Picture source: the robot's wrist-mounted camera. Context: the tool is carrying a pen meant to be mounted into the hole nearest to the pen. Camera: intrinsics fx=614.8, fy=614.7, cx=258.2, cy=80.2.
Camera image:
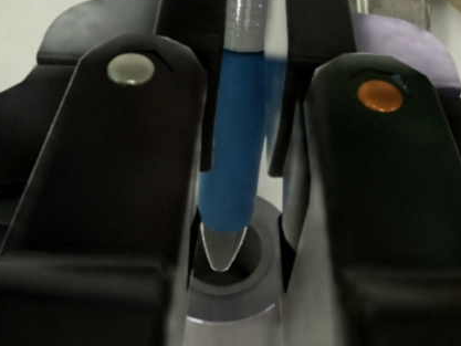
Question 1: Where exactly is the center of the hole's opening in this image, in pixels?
[221, 248]

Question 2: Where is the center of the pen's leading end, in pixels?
[219, 264]

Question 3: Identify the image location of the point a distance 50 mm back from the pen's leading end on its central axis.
[241, 60]

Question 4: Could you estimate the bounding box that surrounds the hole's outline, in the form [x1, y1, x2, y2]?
[180, 215, 262, 285]

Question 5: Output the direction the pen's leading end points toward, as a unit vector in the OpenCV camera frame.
[-0.11, 0.83, 0.55]

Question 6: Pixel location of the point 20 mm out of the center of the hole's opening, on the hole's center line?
[222, 190]

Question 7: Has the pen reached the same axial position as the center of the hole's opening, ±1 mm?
Yes

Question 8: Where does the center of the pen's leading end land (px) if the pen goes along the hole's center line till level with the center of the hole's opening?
[219, 265]

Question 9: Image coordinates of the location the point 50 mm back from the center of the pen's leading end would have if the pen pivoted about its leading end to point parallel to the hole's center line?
[220, 86]

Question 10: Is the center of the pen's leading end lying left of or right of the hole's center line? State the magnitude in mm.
Left, 0.4 mm

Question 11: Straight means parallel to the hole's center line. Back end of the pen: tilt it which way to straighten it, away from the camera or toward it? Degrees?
Toward the camera, 8°

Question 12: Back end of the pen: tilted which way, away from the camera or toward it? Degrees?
Away from the camera, 8°

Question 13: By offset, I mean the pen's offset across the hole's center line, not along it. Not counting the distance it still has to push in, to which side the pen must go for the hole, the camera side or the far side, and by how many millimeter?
To the far side, 4.0 mm.

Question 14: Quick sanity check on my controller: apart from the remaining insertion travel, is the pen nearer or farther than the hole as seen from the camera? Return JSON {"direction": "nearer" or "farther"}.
{"direction": "nearer"}

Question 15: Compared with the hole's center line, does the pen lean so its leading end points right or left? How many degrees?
Left, 4 degrees

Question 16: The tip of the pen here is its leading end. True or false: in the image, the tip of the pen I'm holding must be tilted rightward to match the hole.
True
